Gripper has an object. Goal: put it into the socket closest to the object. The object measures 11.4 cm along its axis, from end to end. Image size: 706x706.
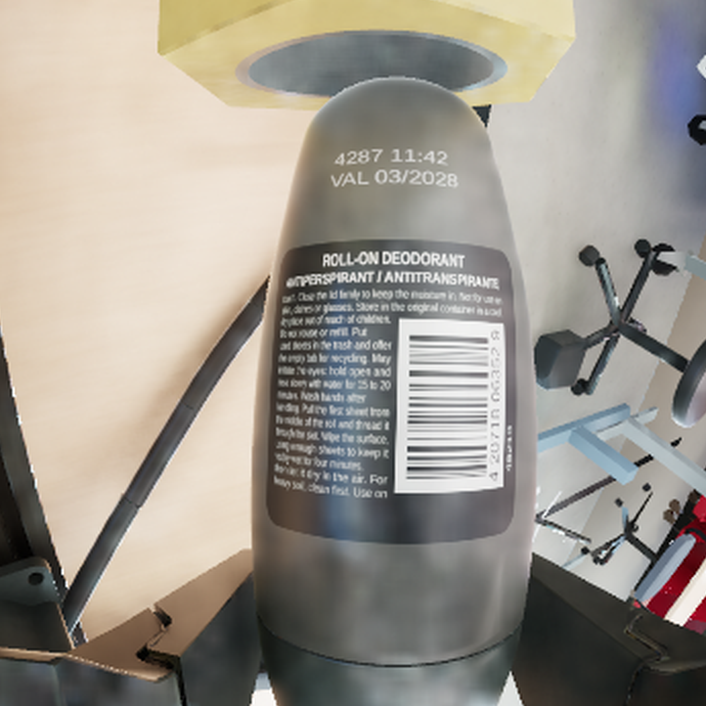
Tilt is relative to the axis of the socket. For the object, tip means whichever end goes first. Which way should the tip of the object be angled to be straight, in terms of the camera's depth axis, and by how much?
Toward the camera, 9°
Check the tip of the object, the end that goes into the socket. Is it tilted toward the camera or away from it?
Away from it
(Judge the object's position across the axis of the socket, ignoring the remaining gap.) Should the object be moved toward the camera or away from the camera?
toward the camera
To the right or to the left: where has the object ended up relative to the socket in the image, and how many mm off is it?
To the right, 3.8 mm
